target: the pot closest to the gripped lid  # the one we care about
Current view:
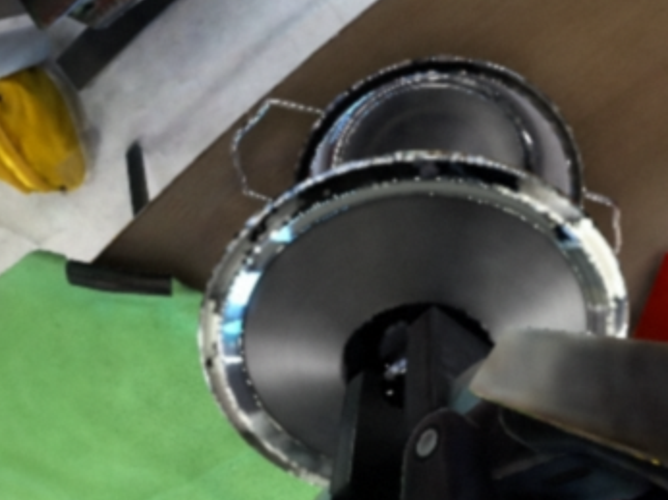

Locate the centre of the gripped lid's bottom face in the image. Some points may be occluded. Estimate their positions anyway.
(418, 357)
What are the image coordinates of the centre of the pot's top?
(442, 207)
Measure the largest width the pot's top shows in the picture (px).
296 px
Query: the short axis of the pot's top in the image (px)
270 px
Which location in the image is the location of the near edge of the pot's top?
(413, 58)
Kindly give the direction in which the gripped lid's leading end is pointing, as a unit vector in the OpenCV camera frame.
[-0.05, -0.32, 0.94]
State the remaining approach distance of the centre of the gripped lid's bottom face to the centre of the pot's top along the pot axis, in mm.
69.2 mm
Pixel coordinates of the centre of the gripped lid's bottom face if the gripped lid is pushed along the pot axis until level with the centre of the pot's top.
(401, 225)
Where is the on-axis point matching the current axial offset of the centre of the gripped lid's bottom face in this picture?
(479, 331)
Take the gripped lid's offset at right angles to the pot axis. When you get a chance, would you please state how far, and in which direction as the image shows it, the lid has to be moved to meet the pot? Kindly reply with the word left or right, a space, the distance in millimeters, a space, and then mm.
right 14.7 mm
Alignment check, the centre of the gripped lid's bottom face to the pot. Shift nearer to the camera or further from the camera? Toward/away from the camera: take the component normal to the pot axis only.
Nearer
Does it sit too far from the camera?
Yes.
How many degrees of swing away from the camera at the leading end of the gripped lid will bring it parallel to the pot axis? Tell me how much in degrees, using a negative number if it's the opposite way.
-1
